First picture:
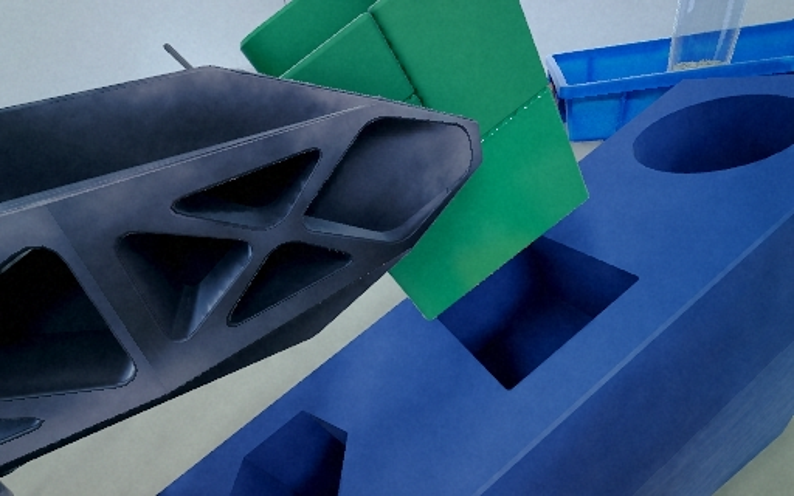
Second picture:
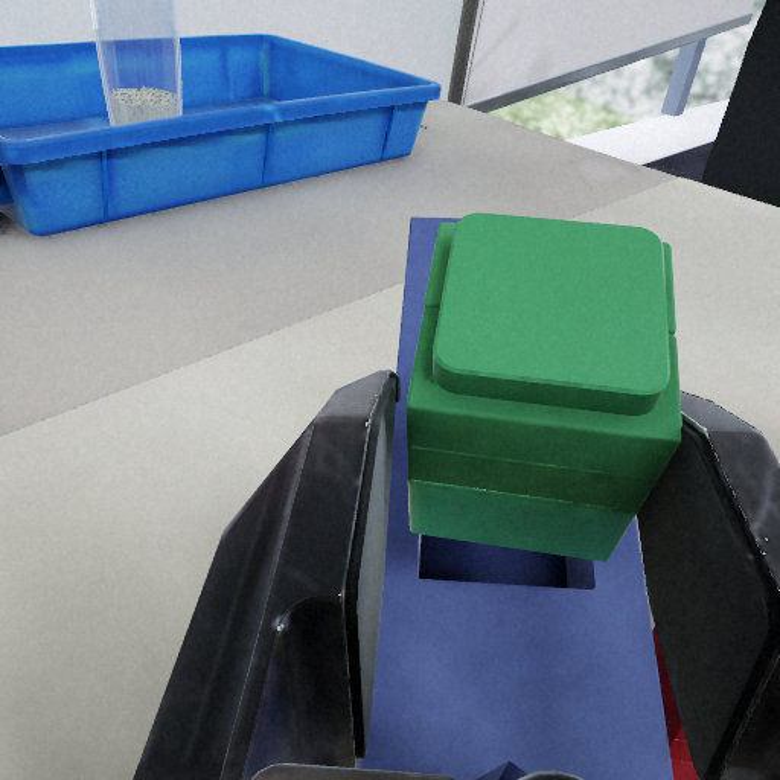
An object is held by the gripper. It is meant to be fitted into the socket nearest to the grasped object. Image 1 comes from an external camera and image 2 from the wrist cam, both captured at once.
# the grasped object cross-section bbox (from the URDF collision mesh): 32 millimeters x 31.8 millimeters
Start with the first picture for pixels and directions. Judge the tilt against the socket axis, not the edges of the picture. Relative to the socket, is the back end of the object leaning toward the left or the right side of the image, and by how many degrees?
Toward the left side, 3 degrees

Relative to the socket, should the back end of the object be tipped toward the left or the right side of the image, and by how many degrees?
Toward the right side, 3 degrees

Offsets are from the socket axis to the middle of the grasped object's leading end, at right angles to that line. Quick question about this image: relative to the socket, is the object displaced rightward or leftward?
It's displaced leftward.

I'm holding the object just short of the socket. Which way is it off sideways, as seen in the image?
Left.

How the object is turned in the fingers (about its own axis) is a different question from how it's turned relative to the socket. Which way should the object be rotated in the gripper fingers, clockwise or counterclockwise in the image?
Counterclockwise

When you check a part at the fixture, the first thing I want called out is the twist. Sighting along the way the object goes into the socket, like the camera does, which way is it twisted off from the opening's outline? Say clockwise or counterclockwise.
clockwise

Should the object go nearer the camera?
No
